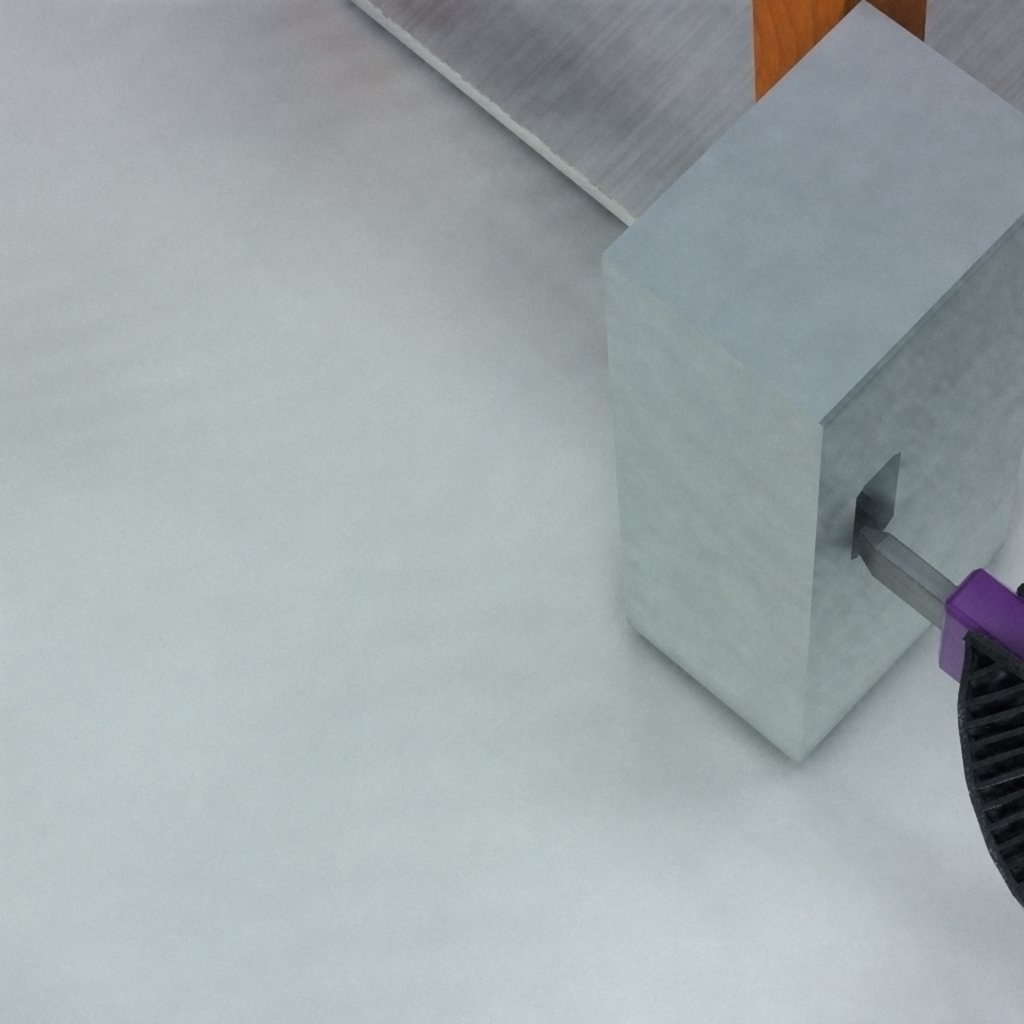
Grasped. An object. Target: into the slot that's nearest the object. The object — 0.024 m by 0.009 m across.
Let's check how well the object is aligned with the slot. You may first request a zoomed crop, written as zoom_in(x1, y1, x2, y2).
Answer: zoom_in(774, 370, 1024, 620)
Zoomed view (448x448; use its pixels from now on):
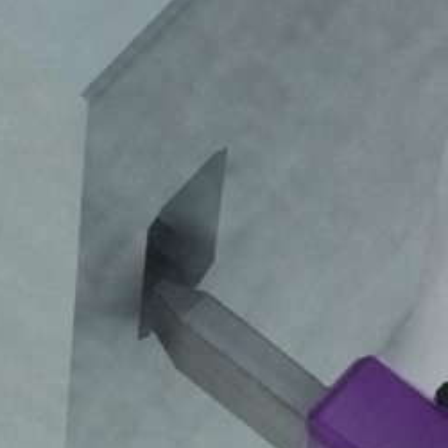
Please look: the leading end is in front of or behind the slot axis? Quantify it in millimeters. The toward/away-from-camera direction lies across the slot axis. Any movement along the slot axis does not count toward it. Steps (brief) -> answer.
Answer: Leading end at [154, 301], slot at [181, 246]
Gap along the axis ≈ 0.7 mm
Pushed straight in, it lands at [147, 296]
Its miss has a component of 4.6 px away from the viewer
Scale that way ≈ 2.99 px/mm
Offset = 4.6 / 2.99 = 1.5 mm
So: 1.5 mm behind
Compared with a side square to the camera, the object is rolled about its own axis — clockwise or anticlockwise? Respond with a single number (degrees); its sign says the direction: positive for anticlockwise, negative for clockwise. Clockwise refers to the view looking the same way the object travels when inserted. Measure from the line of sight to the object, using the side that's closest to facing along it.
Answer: -19
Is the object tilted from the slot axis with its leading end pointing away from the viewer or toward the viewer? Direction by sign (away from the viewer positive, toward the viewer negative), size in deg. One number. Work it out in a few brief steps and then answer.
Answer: If it were straight, the object would be seen about 76° from end-on
It's seen about 76° from end-on
Its back end leans 76 - 76 = 0°
So: 0
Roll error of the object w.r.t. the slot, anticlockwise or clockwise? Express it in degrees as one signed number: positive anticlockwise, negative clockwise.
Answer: 1
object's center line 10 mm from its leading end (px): [248, 376]
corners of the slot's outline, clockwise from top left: [228, 138], [213, 268], [136, 349], [148, 221]
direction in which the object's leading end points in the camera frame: [-0.73, -0.60, 0.33]
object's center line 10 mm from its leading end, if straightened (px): [248, 375]
